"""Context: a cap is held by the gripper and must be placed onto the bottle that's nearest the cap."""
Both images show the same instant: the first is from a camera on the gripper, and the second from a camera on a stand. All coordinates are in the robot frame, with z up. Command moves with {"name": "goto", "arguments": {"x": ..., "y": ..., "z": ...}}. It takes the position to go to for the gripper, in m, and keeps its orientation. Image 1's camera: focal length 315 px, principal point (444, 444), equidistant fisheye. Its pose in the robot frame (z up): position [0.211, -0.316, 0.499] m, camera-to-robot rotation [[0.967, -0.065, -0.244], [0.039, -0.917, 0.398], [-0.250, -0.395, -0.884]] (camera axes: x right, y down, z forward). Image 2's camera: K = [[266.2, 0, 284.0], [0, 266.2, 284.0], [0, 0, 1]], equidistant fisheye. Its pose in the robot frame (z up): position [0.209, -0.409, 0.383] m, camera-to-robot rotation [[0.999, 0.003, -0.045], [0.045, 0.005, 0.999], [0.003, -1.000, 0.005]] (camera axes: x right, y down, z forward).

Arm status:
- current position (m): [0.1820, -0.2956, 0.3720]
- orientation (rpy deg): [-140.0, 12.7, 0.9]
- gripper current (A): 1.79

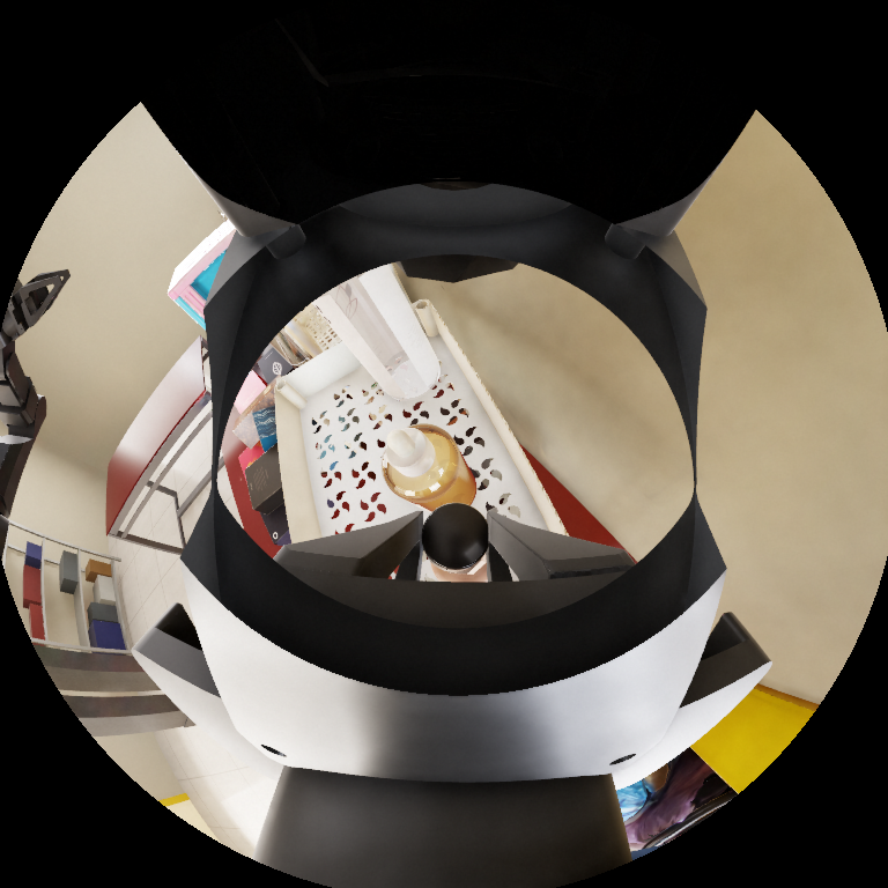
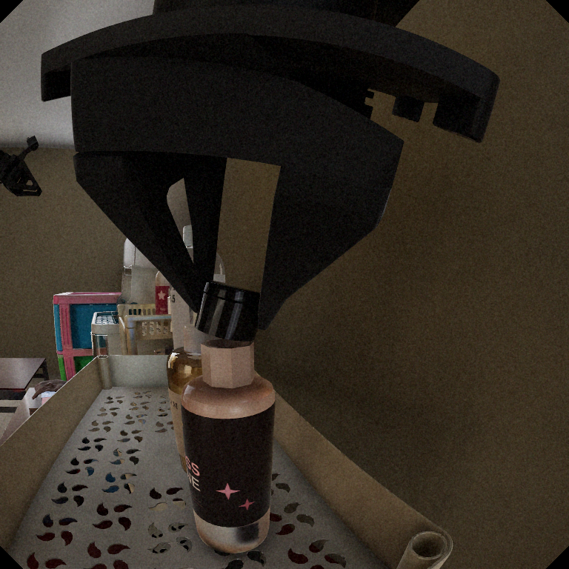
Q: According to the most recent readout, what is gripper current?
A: 1.79 A
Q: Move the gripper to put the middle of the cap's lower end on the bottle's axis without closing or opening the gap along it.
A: {"name": "goto", "arguments": {"x": 0.1838, "y": -0.2992, "z": 0.3720}}
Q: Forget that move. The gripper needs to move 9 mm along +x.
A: {"name": "goto", "arguments": {"x": 0.1910, "y": -0.2956, "z": 0.3720}}
